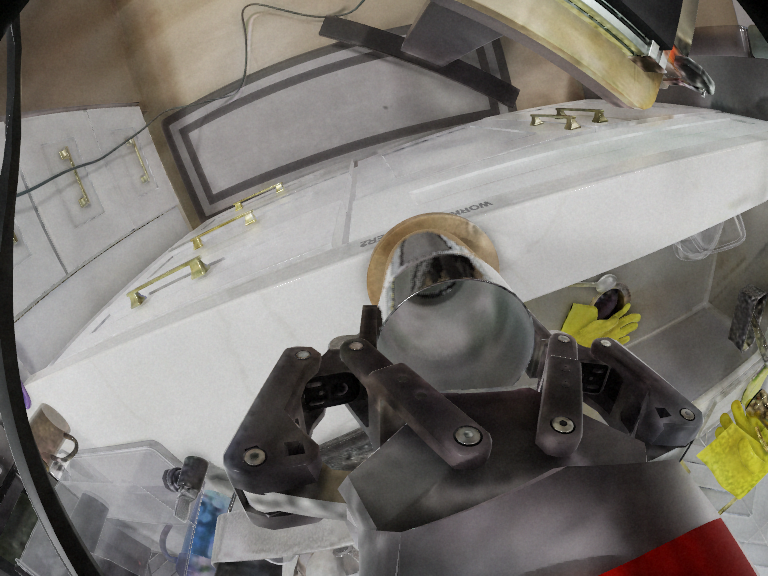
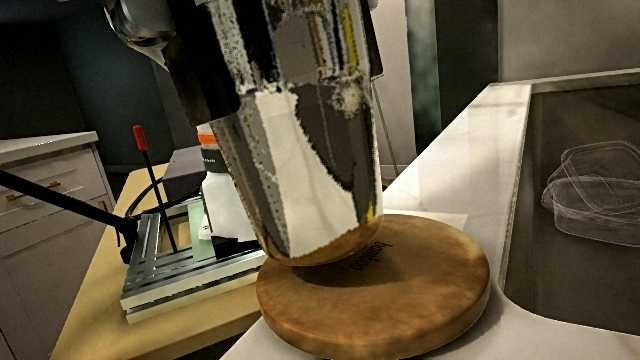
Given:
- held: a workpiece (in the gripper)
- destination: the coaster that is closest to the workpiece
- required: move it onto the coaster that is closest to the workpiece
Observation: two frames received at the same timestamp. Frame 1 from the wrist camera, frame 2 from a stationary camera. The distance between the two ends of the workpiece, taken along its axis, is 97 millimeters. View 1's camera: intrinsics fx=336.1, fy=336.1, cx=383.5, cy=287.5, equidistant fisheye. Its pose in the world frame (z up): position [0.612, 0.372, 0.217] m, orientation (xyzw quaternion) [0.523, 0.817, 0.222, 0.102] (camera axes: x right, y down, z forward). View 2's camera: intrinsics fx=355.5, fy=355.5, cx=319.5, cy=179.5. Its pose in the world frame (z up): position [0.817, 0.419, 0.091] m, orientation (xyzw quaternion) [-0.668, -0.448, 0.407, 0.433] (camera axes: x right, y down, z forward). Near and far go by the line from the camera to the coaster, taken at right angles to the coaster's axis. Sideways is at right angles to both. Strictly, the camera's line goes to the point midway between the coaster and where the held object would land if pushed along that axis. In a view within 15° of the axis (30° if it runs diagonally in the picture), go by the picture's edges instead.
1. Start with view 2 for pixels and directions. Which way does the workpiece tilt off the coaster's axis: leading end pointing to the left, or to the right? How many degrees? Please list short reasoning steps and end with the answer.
Leading end at [325, 239]
50 mm back along its center line: [295, 132]
If it were straight, that would be at [306, 130]
The difference has a component of 10.9 px to the left
At about 2.44 px/mm, that's 10.9 / 2.44 = 4.5 mm
Its tail end leans asin(4.5 / 50) = 5° that way, so its leading end points to the right
Final answer: right, 5°
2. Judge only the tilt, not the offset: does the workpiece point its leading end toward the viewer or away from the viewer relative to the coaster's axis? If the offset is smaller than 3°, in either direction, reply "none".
none
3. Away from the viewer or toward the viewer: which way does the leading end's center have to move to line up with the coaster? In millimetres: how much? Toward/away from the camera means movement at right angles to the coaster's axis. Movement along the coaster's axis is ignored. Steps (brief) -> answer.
View 2: leading end at [325, 239], coaster at [366, 258]
View 1: leading end at [427, 266], coaster at [435, 282]
Let g be the gap along the axis, d the offset away from view 2's camera, and s the offset to the right in view 2
s ≈ -16.7 mm
In view 2 it looks 9.9 mm out along the axis: 0.86 g + 0.51 d + 0.03 s = 9.9
In view 1 it looks -0.8 mm across the axis (right is positive): 0.91 d + 0.4 s = -0.8
Solving: g = 8.3 mm, d = 6.5 mm
Final answer: toward, 6.5 mm
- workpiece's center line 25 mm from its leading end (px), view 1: [433, 281]
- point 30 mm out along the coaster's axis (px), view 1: [445, 303]
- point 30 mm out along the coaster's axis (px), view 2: [357, 194]
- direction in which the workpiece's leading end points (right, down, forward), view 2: [0.24, 0.93, 0.27]
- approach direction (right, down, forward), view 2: [0.16, 0.94, 0.29]
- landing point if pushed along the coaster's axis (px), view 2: [327, 256]
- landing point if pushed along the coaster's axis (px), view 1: [425, 261]
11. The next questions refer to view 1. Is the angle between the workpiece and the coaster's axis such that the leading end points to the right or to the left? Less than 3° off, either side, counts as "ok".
ok
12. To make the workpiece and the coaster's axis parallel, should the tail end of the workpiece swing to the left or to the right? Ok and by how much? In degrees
right, 1°
